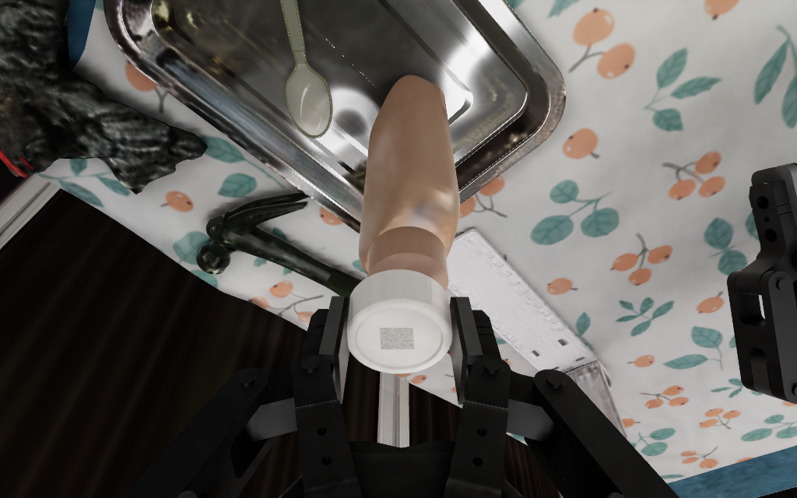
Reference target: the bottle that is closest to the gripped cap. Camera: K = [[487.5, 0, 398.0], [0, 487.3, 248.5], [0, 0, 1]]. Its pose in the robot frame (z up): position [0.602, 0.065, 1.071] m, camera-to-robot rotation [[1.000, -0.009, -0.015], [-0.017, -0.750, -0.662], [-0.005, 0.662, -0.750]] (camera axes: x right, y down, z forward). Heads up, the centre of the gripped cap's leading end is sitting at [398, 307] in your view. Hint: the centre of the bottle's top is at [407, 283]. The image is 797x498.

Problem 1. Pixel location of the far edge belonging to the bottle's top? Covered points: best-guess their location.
[407, 310]
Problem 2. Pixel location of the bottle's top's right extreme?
[449, 283]
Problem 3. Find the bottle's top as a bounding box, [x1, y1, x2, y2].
[367, 253, 448, 310]
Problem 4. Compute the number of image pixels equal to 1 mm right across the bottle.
2.2
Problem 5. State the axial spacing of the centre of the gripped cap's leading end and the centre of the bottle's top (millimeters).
21.3 mm
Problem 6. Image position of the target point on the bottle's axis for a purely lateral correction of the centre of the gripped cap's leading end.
[408, 319]
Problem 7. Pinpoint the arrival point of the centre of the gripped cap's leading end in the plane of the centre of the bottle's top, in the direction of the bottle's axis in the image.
[399, 271]
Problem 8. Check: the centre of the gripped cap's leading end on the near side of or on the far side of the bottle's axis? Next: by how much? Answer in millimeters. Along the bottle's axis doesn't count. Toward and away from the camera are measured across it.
Near side, 7.4 mm
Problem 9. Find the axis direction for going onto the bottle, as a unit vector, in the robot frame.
[0.00, 0.00, -1.00]
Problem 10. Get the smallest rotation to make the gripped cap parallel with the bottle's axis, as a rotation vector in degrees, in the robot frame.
[5, -1, 0]
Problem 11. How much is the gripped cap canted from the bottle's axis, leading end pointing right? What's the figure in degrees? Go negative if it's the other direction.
-1
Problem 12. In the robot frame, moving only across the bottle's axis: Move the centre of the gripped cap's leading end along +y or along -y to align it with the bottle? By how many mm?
-y, 7.5 mm
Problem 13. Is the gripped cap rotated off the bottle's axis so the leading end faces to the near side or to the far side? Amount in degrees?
Far side, 5°
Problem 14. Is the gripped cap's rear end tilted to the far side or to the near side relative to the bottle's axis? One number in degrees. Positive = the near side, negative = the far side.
5
